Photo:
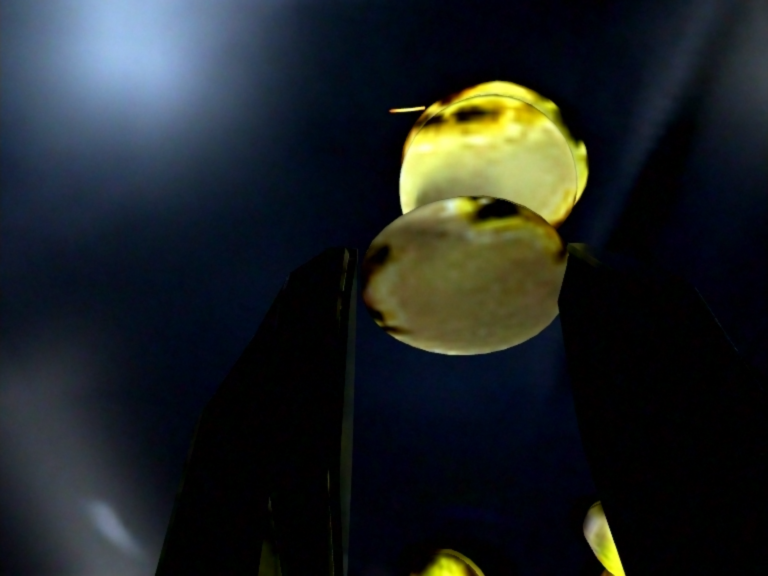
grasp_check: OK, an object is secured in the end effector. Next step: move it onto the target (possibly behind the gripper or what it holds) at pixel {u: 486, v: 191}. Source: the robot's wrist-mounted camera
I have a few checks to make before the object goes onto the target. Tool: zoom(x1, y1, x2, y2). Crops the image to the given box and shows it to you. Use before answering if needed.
zoom(220, 30, 690, 500)
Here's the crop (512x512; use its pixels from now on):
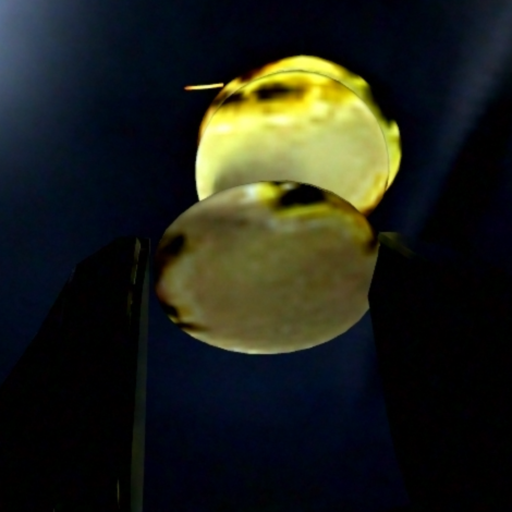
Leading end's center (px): (268, 268)
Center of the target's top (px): (290, 175)
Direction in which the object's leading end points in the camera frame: [0.09, -0.65, 0.75]
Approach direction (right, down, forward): [0.09, -0.48, 0.87]
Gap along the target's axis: 25.0 mm
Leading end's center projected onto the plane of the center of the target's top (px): (265, 203)

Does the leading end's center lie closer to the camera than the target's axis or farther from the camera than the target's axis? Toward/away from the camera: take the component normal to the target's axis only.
Farther

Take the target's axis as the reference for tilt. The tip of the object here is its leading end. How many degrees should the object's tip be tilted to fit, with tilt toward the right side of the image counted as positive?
-2°

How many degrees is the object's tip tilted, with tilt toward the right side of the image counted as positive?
2°

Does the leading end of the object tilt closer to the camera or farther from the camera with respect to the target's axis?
Closer

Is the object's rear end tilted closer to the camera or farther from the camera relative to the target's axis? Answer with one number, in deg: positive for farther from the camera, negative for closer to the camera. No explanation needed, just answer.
12
